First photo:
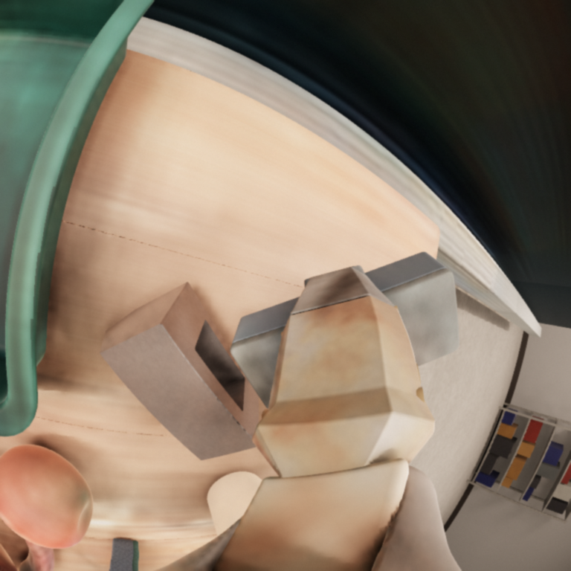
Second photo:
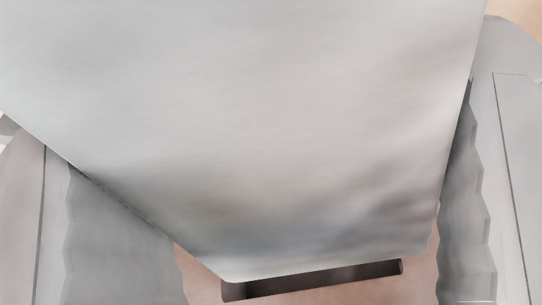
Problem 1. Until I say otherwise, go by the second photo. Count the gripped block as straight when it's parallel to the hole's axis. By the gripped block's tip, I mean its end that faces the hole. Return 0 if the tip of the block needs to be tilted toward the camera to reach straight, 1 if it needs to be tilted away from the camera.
0
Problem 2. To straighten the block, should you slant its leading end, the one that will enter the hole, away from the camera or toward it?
toward
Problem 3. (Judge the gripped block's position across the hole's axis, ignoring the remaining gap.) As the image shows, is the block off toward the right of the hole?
Yes
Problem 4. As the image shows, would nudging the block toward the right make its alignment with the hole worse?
Yes
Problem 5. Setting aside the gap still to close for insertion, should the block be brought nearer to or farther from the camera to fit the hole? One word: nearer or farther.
farther
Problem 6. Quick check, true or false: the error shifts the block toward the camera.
True
